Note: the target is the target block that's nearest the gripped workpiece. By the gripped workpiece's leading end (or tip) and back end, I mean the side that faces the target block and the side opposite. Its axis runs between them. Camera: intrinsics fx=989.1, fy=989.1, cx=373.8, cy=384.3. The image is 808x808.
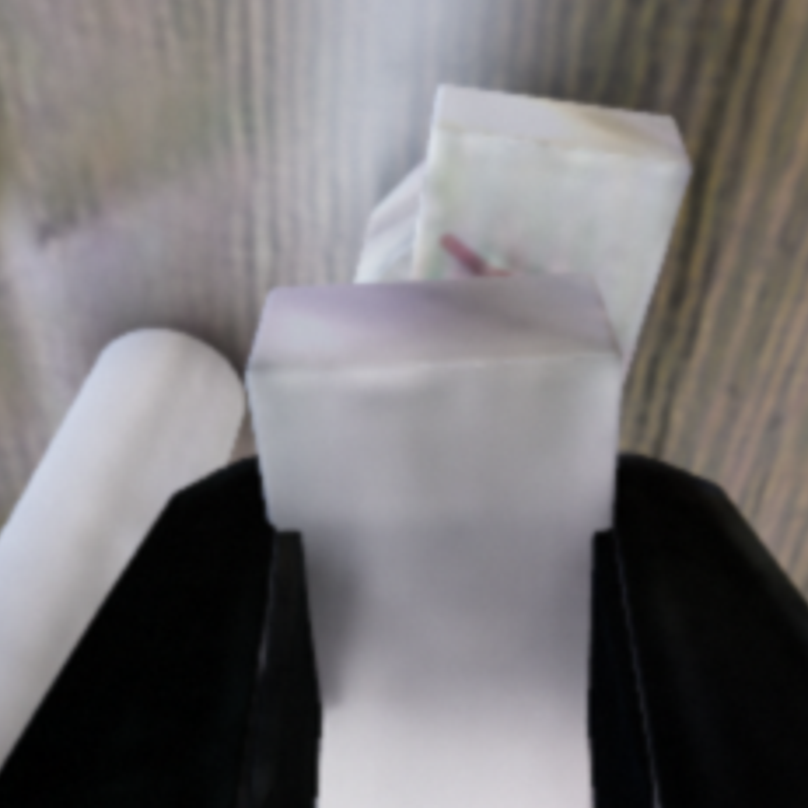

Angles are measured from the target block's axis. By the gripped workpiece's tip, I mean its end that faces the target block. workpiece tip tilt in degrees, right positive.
-4

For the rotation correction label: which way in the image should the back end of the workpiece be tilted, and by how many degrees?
Left, 4°

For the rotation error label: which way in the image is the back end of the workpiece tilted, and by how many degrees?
Right, 4°

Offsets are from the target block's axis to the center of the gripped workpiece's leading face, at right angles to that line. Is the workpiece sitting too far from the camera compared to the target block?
Yes

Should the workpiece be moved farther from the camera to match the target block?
No

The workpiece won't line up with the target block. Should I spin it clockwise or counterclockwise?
Spin it 11° clockwise.

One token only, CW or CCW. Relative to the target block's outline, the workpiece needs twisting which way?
CW

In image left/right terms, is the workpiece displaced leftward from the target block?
Yes

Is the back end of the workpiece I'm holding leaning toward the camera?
Yes.

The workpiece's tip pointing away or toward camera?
away

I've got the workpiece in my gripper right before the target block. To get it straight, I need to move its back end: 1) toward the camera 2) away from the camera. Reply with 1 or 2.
2
